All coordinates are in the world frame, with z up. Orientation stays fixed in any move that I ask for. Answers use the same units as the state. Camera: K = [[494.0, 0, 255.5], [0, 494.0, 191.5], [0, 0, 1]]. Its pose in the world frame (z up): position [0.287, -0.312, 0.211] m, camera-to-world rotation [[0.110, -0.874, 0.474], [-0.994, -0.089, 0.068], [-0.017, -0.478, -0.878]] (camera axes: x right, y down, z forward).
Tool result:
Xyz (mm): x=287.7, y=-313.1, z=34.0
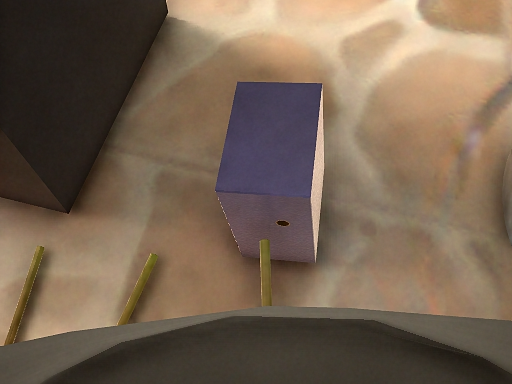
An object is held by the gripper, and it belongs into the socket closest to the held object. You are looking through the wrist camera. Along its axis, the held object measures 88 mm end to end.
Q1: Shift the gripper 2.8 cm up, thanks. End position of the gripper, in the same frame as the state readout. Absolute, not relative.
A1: x=287.7, y=-313.1, z=62.0
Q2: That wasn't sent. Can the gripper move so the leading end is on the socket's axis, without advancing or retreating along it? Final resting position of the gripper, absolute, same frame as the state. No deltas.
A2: x=287.5, y=-319.2, z=38.9
